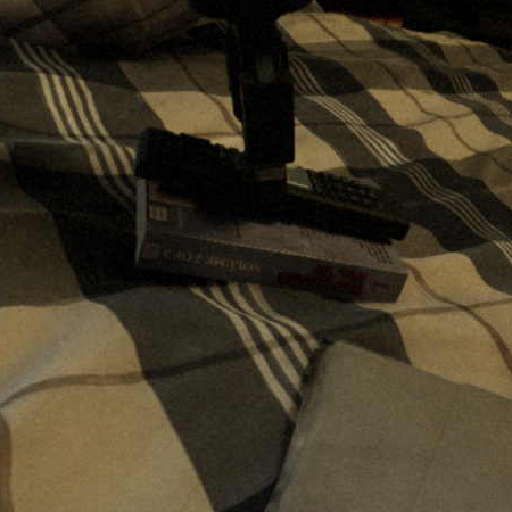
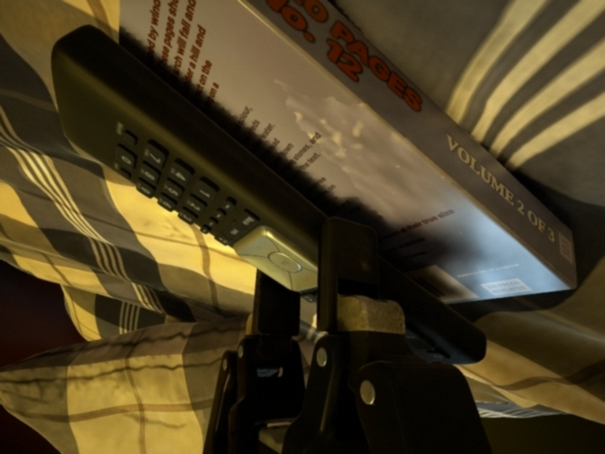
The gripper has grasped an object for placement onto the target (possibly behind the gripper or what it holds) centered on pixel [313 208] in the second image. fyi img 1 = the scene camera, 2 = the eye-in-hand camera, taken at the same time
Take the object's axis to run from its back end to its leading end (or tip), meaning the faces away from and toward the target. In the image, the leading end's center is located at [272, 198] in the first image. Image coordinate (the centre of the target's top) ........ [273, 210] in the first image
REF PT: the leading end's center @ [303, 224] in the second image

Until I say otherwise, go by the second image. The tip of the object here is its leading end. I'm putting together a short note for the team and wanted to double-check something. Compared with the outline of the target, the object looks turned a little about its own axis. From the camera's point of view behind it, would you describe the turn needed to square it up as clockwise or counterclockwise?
Counterclockwise
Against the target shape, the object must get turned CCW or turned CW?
CCW
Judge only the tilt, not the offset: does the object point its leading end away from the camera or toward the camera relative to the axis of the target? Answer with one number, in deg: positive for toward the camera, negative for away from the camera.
-1
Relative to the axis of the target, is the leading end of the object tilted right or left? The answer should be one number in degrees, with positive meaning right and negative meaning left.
+2
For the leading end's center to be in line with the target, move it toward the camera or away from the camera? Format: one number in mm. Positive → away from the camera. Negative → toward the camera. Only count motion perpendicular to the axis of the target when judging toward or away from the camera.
-7.3
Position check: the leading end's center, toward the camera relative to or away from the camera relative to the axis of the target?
away
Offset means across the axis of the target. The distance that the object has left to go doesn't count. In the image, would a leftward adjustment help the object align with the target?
No
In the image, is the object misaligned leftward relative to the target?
Yes
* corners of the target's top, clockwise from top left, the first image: [144, 150], [365, 196], [410, 274], [145, 229]
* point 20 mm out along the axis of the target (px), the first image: [282, 184]
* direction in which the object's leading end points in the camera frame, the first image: [-0.36, 0.85, 0.37]
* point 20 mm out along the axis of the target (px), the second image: [296, 247]
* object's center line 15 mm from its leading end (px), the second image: [289, 252]
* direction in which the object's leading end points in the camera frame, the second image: [0.38, -0.77, 0.52]
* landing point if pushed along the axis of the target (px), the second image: [306, 215]
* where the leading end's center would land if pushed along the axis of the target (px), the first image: [270, 204]
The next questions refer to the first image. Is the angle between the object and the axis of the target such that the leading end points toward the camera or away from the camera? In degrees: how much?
0 deg
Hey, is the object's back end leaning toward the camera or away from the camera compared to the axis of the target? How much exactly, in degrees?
0 deg
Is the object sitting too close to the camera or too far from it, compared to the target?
Too far
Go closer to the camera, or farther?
Closer.
